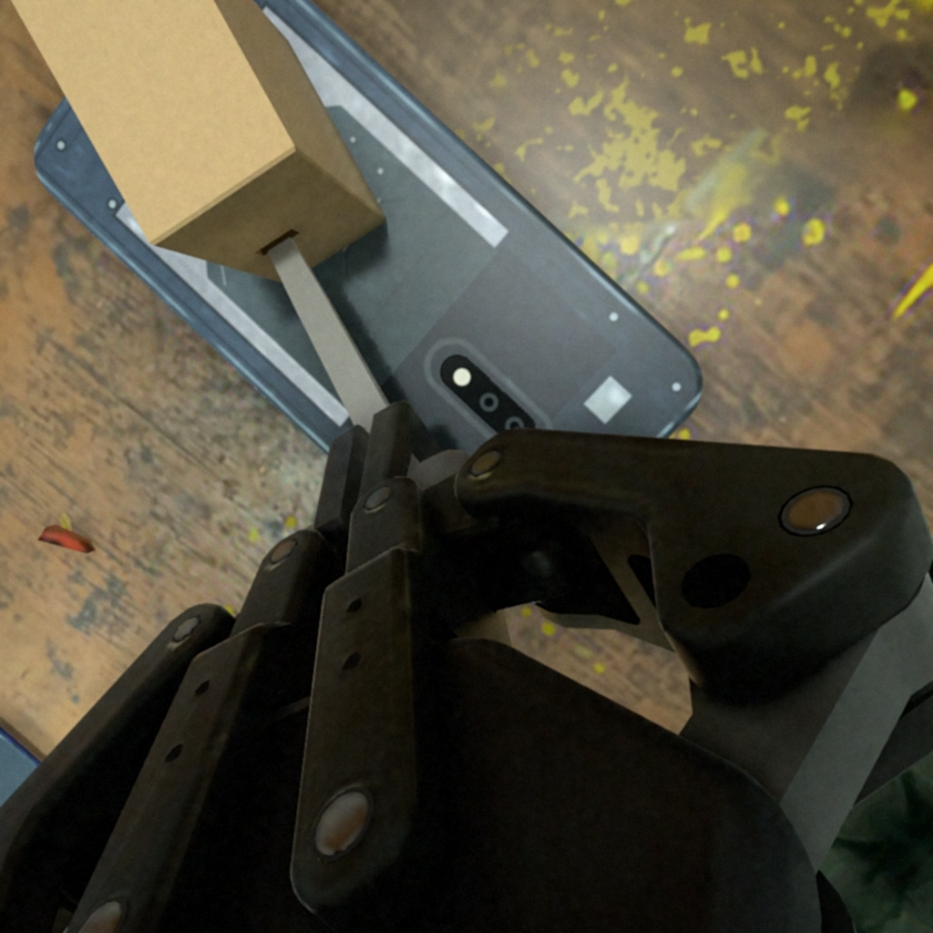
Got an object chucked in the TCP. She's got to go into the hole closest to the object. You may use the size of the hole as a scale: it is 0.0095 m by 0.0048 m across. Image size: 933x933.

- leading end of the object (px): (280, 245)
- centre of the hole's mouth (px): (277, 242)
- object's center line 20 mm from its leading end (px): (325, 327)
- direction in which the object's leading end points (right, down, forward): [-0.48, -0.88, 0.05]

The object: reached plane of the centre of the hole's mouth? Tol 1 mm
yes
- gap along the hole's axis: 0.06 cm
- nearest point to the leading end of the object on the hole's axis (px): (278, 245)
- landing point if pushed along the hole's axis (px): (278, 242)

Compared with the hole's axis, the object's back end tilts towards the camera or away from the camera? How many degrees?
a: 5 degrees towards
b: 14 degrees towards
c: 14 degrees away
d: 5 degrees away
a

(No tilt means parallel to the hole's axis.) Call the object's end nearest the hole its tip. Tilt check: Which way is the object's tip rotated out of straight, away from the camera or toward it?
The tip is rotated 5° away from the camera.

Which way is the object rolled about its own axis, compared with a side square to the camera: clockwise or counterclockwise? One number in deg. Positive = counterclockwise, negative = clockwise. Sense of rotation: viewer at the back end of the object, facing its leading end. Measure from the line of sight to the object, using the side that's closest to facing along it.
14

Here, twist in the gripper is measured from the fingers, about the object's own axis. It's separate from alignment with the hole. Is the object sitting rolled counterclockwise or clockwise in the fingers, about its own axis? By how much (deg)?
3 degrees clockwise
